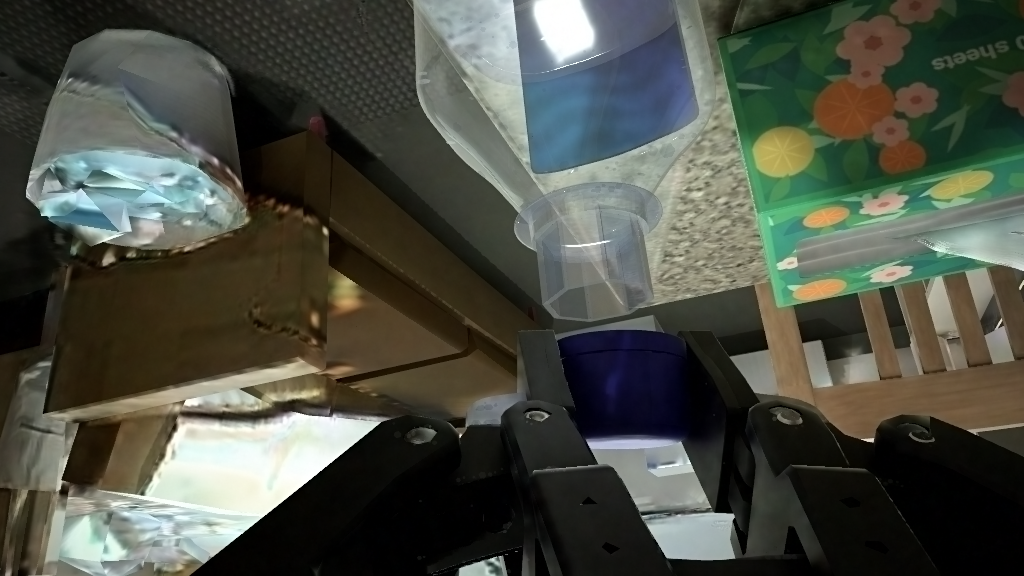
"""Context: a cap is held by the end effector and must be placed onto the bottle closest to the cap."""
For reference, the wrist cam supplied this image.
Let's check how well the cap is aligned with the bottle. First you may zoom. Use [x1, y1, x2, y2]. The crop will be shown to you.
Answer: [490, 190, 740, 440]
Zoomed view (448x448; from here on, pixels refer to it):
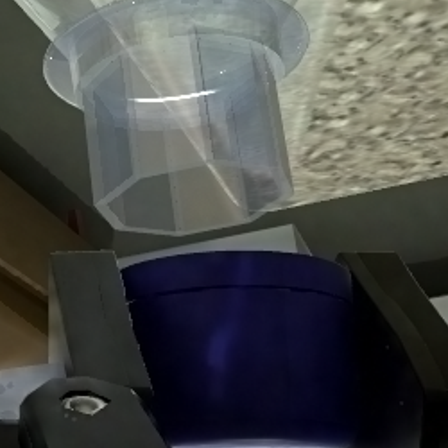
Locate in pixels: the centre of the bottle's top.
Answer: (194, 200)
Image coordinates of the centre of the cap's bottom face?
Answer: (227, 280)
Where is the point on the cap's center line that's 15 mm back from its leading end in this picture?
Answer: (232, 405)
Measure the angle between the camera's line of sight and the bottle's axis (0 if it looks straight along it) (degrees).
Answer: 68.6 degrees
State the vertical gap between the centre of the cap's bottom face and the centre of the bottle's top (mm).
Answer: 7.9 mm
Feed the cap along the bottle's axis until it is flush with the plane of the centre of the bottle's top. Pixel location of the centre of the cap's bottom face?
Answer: (218, 219)
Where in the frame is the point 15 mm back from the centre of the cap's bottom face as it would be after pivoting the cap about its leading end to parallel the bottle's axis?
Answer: (244, 402)
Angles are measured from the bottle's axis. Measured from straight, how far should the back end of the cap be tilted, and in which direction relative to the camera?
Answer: 4.5°, toward the camera
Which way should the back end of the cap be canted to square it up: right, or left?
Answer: It should be canted right.
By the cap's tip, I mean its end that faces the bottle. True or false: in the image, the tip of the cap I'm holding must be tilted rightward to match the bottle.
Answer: False
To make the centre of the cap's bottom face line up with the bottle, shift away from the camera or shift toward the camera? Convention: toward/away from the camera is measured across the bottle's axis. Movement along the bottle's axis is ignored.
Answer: toward
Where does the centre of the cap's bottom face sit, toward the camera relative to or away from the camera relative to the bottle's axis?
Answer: away
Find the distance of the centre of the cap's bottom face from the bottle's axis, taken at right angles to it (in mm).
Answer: 7.8 mm
